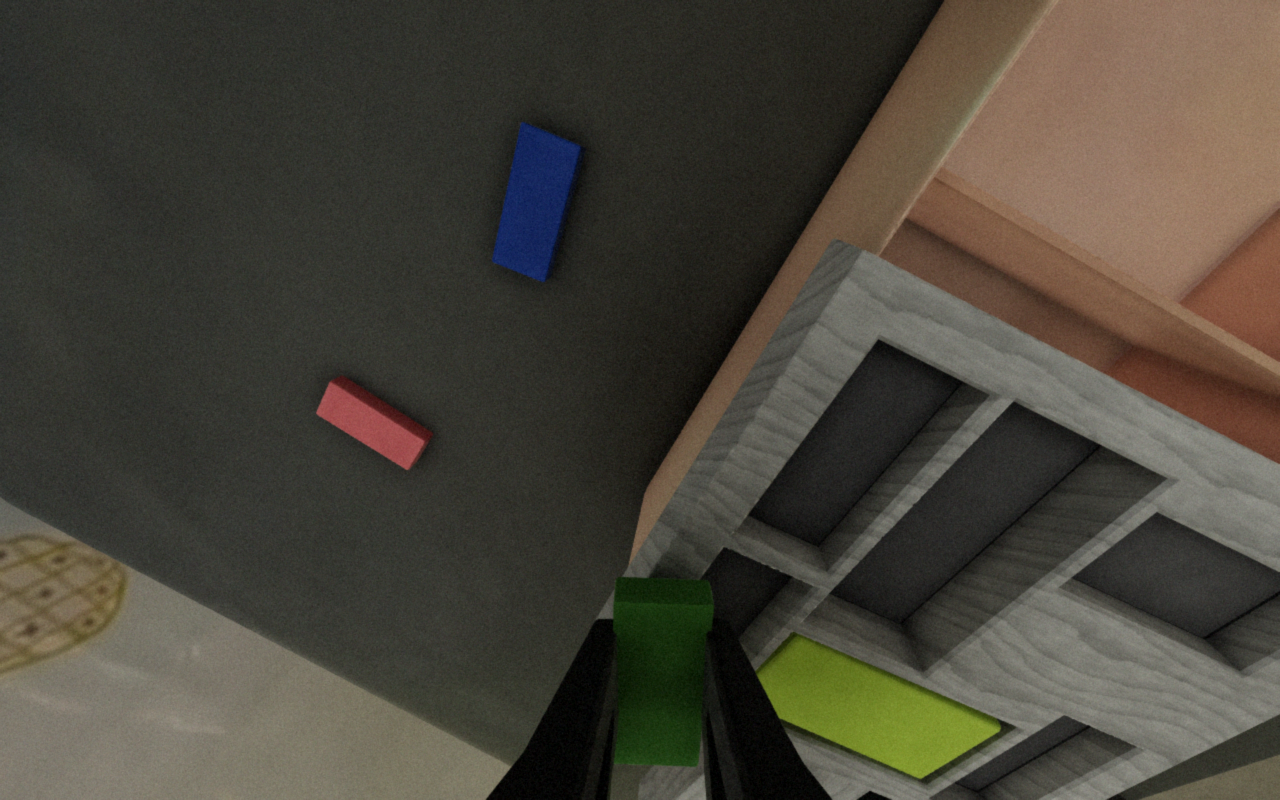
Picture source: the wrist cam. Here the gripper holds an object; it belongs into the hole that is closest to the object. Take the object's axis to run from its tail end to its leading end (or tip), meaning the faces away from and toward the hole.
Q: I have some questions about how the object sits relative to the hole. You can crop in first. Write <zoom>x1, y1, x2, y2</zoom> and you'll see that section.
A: <zoom>440, 290, 950, 800</zoom>
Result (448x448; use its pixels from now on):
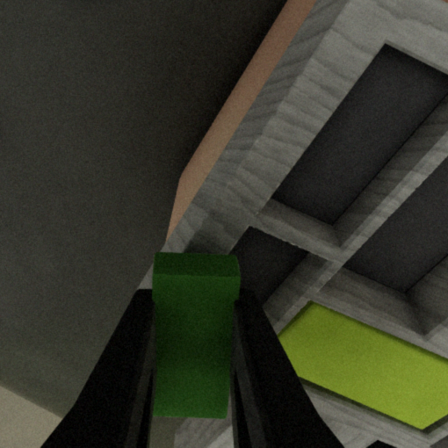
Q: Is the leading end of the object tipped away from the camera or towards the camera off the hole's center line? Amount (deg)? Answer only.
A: Away, 8°
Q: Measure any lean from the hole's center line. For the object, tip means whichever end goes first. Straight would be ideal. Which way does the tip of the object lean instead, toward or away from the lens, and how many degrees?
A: Away from the lens, 8°
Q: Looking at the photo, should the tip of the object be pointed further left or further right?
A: It should be pointed further right.
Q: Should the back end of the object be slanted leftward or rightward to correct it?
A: It should be slanted leftward.
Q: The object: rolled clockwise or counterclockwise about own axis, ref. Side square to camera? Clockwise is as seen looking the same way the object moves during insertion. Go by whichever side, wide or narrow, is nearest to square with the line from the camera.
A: Clockwise
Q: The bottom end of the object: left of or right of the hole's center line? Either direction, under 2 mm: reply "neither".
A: Left
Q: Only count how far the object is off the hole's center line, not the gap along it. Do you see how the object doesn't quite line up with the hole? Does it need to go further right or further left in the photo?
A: It needs to go further right.
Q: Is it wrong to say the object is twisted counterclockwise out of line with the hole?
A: No
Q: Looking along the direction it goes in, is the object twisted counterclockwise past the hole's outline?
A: Yes.
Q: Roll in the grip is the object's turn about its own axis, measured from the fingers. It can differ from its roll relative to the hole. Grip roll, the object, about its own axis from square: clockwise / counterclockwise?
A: Clockwise
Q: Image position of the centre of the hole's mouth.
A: (243, 301)
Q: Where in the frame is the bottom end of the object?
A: (191, 324)
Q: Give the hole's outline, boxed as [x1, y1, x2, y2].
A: [169, 227, 330, 361]
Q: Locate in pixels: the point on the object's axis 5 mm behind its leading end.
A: (192, 342)
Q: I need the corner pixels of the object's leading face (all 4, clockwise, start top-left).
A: (154, 250), (237, 253), (224, 389), (151, 387)
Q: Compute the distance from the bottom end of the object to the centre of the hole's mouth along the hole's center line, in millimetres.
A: 7.8 mm
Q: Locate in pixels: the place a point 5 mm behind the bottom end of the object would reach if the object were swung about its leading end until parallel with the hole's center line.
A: (189, 344)
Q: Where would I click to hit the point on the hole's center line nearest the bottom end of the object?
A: (244, 329)
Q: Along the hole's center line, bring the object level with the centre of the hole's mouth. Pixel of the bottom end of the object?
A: (193, 296)
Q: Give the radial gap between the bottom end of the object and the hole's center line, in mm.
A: 12.9 mm
